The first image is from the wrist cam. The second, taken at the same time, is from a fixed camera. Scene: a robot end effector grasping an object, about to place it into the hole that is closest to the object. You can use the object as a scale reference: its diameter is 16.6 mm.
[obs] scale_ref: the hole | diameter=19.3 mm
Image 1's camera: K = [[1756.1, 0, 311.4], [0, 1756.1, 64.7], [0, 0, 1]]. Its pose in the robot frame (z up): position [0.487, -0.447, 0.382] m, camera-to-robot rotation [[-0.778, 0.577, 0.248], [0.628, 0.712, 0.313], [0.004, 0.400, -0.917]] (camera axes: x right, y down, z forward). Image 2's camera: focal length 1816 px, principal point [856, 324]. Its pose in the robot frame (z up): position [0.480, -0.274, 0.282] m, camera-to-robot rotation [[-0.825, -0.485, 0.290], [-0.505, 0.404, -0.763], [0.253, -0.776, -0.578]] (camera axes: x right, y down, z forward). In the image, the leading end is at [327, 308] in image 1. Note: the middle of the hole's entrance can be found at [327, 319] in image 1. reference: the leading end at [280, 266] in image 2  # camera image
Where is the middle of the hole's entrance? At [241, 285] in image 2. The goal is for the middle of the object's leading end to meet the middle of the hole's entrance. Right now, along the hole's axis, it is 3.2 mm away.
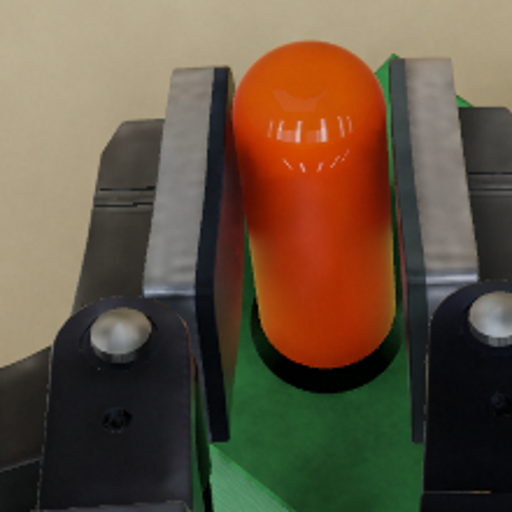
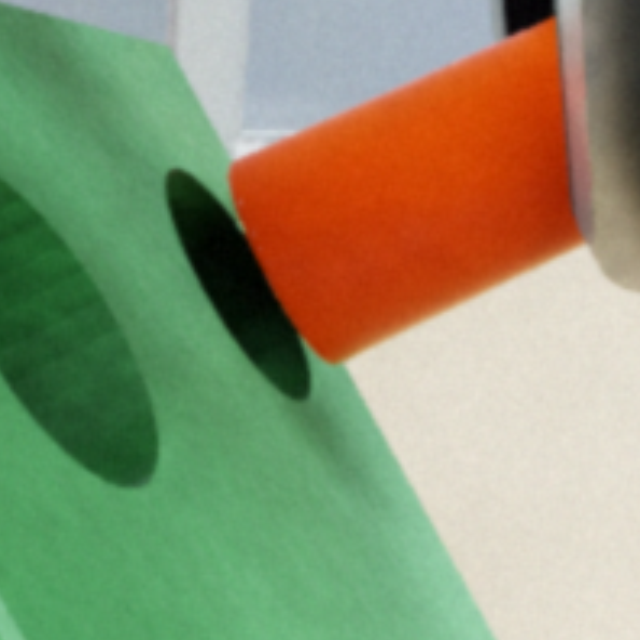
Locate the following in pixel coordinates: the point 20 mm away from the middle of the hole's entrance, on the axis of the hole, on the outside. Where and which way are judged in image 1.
[324, 247]
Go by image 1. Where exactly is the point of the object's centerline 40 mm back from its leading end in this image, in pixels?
[310, 125]
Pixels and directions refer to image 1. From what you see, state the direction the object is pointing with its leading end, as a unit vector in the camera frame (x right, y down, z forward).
[0.05, 0.59, 0.81]
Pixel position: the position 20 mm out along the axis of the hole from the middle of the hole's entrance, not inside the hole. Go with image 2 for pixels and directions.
[482, 160]
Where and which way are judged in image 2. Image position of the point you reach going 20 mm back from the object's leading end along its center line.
[527, 150]
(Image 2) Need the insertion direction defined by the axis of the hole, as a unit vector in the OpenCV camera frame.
[-0.88, 0.46, -0.04]
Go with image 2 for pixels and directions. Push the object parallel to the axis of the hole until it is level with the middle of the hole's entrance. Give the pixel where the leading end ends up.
[241, 286]
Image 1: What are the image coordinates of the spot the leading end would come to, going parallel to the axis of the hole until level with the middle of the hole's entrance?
[327, 319]
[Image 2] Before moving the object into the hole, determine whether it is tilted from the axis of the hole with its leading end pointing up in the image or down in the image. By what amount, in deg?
Up, 2°
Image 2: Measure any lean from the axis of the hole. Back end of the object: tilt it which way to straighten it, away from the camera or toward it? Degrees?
Toward the camera, 3°
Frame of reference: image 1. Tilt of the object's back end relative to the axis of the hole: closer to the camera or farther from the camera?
Farther
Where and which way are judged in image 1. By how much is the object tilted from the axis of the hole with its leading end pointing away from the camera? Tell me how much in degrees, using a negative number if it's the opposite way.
-4
